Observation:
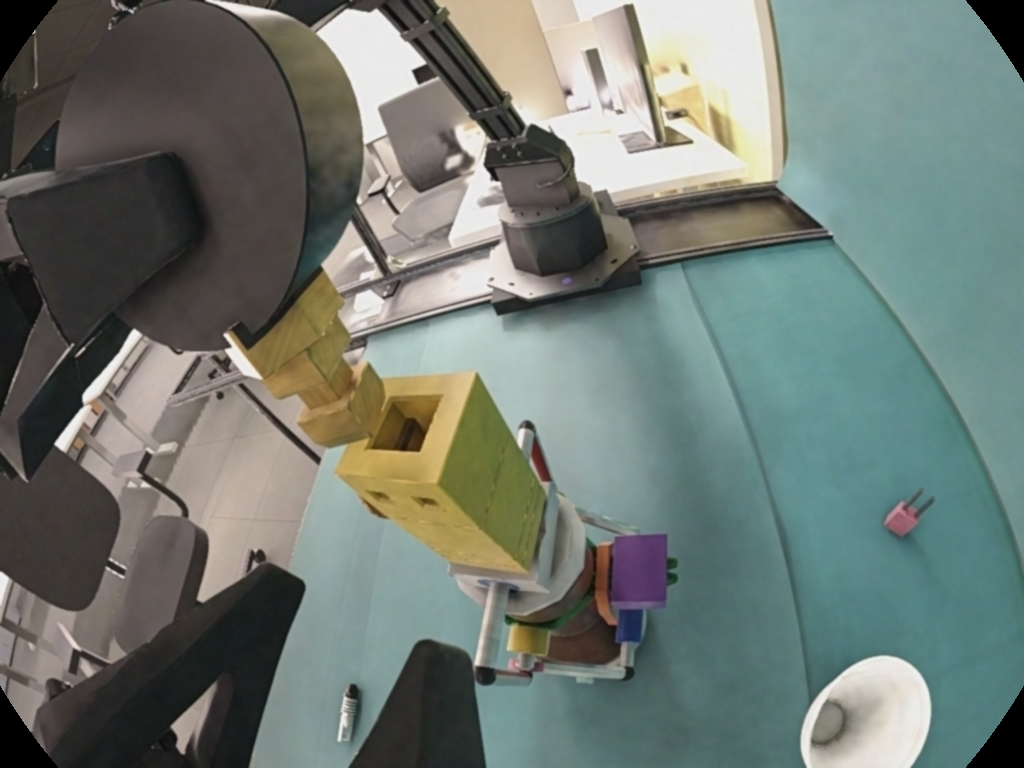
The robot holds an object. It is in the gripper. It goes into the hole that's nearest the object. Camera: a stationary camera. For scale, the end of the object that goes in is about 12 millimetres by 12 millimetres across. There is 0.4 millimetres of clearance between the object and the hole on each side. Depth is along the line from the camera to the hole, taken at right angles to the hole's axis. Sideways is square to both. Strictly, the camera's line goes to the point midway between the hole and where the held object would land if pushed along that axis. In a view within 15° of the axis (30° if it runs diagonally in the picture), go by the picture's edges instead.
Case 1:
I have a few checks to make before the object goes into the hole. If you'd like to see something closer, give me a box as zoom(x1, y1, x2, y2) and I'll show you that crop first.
zoom(150, 270, 530, 650)
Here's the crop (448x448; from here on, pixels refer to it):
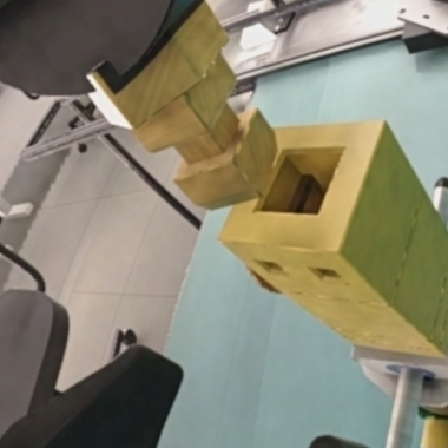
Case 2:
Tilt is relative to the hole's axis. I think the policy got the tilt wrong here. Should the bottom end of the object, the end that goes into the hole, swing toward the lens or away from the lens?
away
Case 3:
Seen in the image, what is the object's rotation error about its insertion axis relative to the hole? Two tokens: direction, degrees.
anticlockwise 15
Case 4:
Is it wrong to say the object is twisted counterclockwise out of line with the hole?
No
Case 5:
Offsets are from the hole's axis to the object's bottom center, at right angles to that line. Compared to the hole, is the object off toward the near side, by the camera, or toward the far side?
Toward the near side, 2.5 mm.
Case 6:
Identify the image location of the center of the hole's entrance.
(298, 179)
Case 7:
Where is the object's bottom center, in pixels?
(245, 181)
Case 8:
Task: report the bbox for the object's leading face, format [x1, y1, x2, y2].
[208, 148, 282, 215]
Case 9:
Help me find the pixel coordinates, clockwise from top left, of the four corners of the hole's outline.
(283, 150), (342, 148), (316, 214), (255, 210)
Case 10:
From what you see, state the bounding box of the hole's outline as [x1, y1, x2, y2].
[255, 148, 342, 214]
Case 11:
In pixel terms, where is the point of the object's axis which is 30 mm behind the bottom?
(126, 20)
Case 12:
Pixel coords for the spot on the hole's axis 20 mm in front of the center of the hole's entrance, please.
(232, 98)
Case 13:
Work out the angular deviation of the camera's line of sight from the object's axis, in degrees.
61°
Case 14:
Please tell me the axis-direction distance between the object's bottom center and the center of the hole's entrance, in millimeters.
9.1 mm
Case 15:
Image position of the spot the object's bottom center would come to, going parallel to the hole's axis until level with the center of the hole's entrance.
(276, 213)
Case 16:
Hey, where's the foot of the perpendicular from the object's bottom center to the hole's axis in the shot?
(270, 146)
